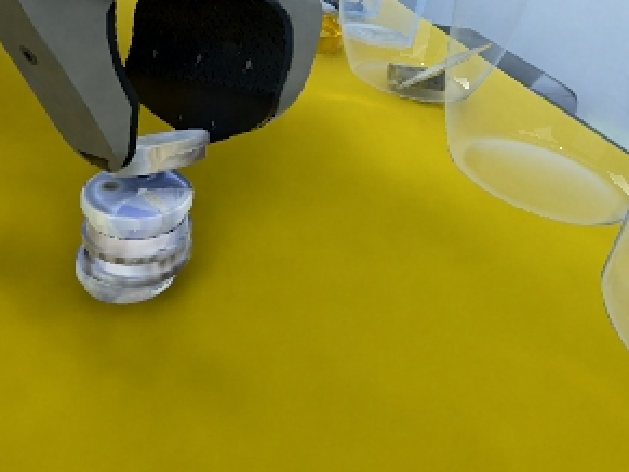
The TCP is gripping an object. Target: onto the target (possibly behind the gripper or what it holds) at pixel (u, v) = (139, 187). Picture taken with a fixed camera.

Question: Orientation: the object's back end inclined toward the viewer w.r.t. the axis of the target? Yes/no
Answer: No
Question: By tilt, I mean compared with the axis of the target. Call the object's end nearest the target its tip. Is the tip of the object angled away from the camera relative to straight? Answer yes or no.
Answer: no
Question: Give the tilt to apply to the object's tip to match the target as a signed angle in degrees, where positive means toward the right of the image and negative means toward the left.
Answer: -13.0°
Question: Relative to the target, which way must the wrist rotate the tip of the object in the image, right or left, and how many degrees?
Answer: Left, 13.0 degrees
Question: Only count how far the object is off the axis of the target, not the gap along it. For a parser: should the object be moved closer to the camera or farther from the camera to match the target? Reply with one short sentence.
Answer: It should be moved closer to the camera.
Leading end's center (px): (159, 164)
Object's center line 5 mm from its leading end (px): (156, 145)
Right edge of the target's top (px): (194, 188)
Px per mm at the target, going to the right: 4.3
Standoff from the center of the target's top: 4.9 mm
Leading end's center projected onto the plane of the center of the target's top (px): (158, 181)
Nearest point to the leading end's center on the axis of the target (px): (140, 170)
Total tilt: 24.1 degrees
